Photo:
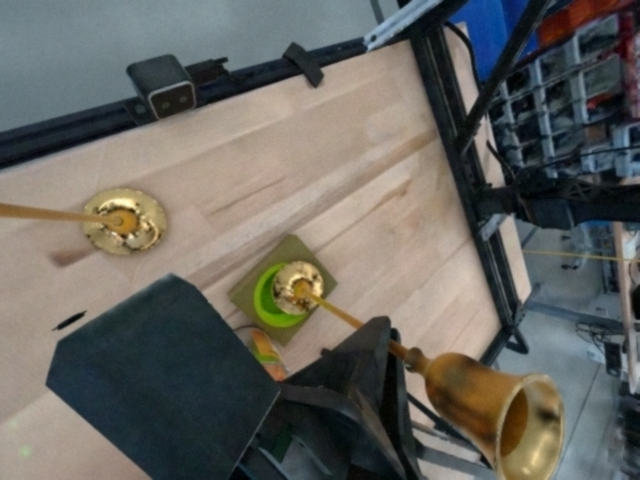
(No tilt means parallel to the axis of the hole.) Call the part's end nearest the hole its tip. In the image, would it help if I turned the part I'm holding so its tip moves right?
No
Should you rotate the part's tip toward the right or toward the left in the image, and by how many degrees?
Toward the left, 5.8°
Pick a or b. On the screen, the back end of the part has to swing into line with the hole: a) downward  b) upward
a
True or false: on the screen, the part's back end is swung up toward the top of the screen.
True
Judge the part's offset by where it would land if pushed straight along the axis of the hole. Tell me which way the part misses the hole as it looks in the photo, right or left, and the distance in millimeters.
Right, 13 millimeters
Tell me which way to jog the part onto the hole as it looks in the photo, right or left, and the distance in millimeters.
Left, 13 millimeters
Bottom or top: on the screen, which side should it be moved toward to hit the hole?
bottom
